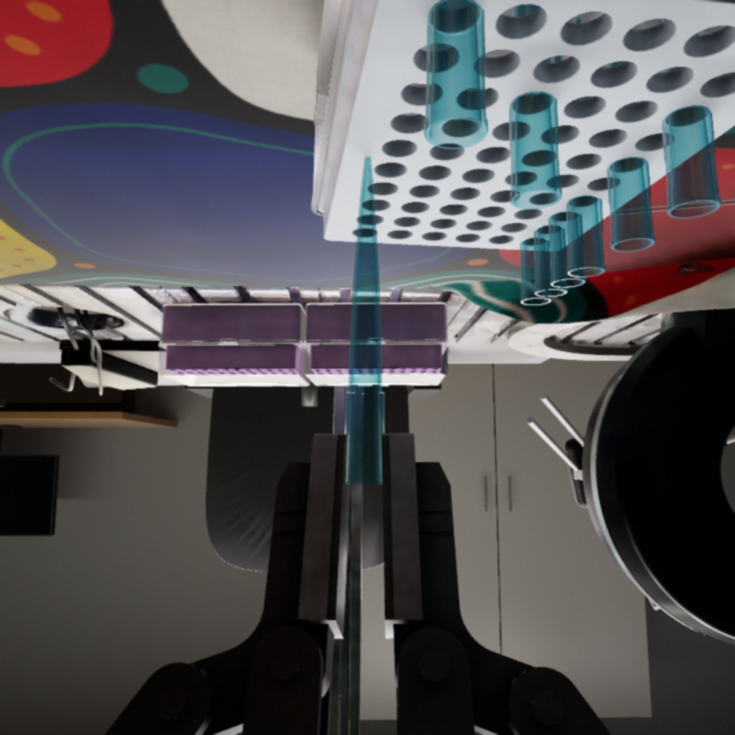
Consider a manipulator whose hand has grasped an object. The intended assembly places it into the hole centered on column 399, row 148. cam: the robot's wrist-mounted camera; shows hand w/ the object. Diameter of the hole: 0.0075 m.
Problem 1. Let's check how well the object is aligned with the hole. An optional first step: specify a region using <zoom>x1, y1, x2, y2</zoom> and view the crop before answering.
<zoom>250, 110, 440, 300</zoom>
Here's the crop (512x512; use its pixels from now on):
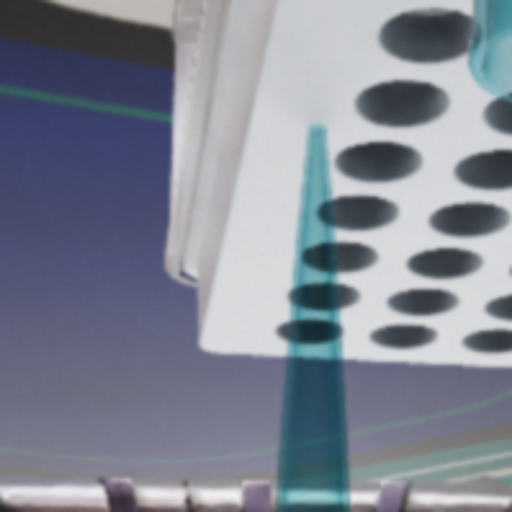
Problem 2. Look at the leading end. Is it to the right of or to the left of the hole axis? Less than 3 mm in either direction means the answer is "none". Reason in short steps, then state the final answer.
Leading end at (317, 128), hole at (402, 105)
Gap along the axis ≈ 0.2 mm
Pushed straight in, it lands at (317, 125)
Its miss has a component of 85.5 px left
Scale that way ≈ 12.31 px/mm
Offset = 85.5 / 12.31 = 6.9 mm
=> left
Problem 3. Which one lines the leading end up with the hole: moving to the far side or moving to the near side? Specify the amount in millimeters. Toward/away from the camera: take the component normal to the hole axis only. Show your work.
Leading end at (317, 128), hole at (402, 105)
Gap along the axis ≈ 0.2 mm
Pushed straight in, it lands at (317, 125)
Its miss has a component of 19.3 px to the far side
Scale that way ≈ 5.87 px/mm
Offset = 19.3 / 5.87 = 3.3 mm
=> 3.3 mm to the near side
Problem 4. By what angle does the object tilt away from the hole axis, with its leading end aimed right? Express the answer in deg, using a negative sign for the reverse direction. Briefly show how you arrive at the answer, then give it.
Leading end at (317, 128)
20 mm back along its center line: (314, 366)
If it were straight, that would be at (317, 363)
The difference has a component of 2.9 px left
At about 12.36 px/mm, that's 2.9 / 12.36 = 0.2 mm
Its rear end leans asin(0.2 / 20) = 1° that way, so its leading end points right
=> 1
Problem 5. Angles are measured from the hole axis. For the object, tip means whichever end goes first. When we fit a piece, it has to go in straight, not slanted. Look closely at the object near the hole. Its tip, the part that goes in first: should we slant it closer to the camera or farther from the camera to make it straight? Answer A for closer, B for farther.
B
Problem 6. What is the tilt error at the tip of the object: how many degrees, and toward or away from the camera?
2° toward the camera
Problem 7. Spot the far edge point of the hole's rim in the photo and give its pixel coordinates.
(401, 127)
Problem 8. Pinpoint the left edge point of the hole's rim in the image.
(355, 105)
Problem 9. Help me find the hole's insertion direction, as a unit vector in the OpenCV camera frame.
[0.00, -0.99, 0.14]
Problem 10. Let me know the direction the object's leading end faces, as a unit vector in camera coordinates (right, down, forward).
[0.01, -0.99, 0.10]
